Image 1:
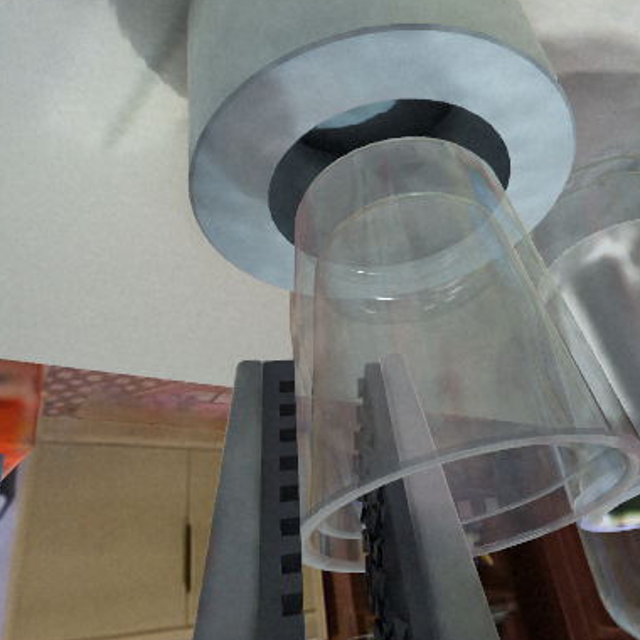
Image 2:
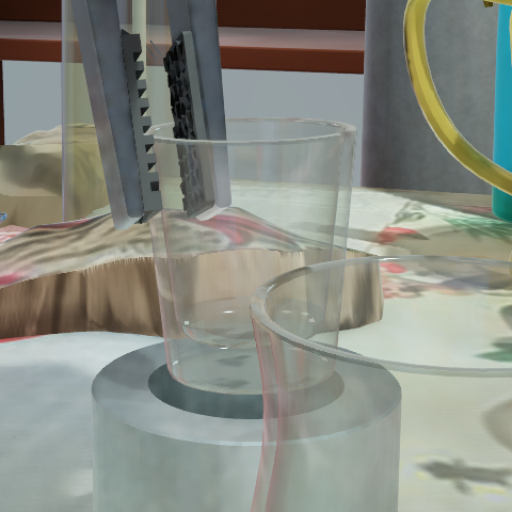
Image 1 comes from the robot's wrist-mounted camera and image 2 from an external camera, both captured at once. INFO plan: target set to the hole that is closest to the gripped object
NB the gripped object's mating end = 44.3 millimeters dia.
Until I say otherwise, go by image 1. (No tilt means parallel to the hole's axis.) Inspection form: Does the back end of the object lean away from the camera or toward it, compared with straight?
The back end leans 3° toward the camera.

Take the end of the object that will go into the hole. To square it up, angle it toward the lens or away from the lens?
Toward the lens

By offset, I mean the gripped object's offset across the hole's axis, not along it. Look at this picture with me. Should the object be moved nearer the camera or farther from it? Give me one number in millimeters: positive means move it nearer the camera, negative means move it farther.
+2 mm

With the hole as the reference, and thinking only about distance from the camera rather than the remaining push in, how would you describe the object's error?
Further from the camera than the target
